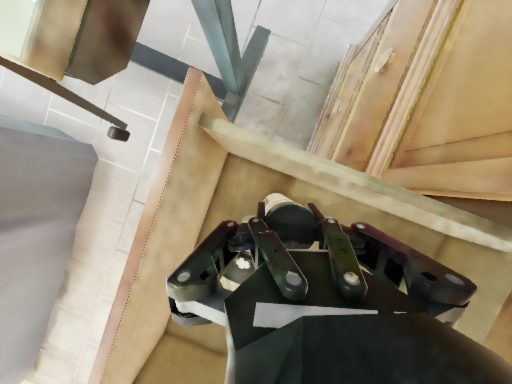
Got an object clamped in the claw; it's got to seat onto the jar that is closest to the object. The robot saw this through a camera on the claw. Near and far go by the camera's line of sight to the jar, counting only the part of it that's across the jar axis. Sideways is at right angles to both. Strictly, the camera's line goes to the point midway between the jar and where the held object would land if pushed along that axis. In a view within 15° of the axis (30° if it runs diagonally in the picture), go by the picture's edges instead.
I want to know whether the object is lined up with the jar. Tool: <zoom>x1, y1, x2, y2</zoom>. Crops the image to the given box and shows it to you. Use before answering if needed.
<zoom>250, 180, 350, 280</zoom>
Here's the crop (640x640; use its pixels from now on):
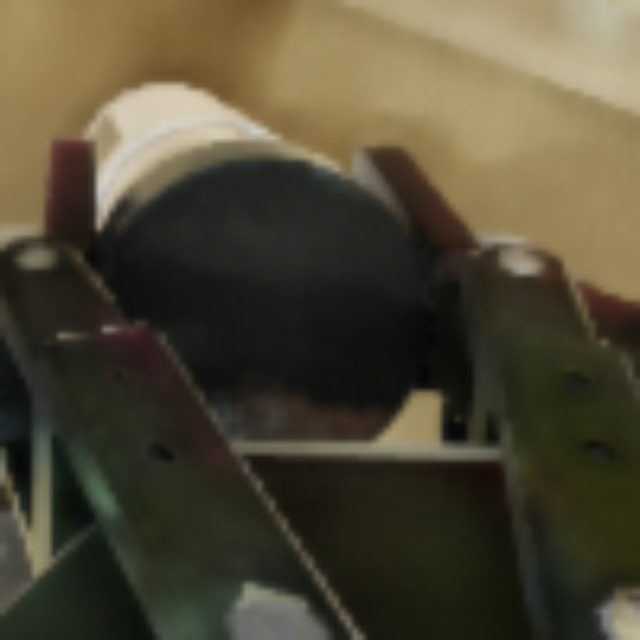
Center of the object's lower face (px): (242, 293)
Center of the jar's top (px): (220, 256)
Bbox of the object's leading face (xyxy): [84, 138, 399, 442]
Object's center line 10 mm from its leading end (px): (258, 319)
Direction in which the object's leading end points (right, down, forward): [-0.01, -0.14, 0.99]
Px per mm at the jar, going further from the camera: 6.1
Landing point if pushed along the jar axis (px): (218, 255)
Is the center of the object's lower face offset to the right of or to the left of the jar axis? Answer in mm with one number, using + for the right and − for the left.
0
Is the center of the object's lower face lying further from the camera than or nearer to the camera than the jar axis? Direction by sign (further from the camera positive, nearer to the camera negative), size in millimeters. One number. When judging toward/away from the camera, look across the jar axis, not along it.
0
